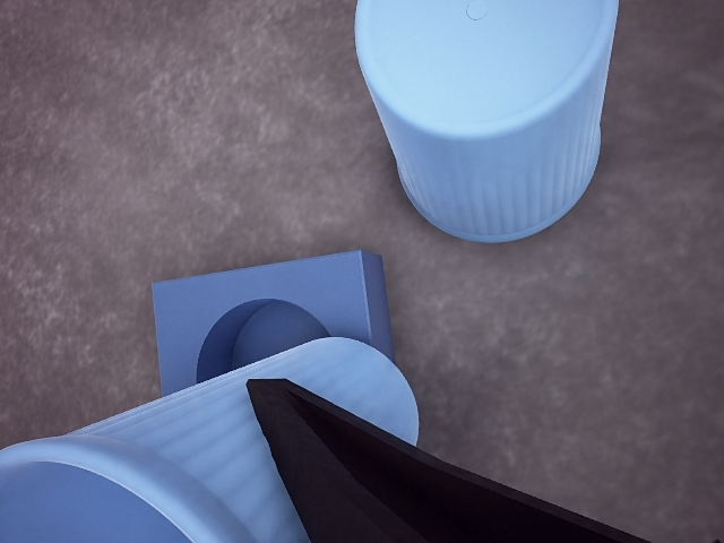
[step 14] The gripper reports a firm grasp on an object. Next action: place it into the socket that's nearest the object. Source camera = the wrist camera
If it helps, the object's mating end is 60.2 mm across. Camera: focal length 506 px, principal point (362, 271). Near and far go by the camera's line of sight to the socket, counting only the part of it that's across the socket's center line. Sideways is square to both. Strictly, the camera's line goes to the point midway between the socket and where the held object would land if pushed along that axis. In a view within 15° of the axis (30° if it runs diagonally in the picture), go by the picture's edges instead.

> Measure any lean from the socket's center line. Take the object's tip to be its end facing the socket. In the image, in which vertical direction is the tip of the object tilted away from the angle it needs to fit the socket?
Up

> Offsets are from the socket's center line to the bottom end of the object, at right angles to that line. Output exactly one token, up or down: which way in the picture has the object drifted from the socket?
down

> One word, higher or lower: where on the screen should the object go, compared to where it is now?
higher
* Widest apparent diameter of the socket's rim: 165 px
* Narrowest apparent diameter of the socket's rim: 147 px
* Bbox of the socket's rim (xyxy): [196, 298, 344, 463]
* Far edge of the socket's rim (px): (203, 413)
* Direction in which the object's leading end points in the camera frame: [0.36, -0.16, 0.92]
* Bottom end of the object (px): (345, 410)
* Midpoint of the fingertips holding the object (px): (208, 487)

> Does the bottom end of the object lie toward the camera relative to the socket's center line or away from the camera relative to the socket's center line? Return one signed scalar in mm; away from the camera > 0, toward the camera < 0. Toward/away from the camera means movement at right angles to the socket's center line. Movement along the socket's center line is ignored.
-26.2

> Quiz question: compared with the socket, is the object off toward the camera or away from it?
Toward it
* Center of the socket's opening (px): (267, 380)
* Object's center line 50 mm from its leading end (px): (270, 489)
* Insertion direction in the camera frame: [0.28, 0.04, 0.96]
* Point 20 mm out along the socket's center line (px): (240, 389)
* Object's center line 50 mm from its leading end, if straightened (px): (284, 454)
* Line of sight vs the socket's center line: 28°
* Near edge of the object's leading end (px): (409, 382)

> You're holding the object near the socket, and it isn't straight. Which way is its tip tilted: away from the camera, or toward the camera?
toward

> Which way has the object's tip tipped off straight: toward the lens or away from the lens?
Toward the lens, by 10°.
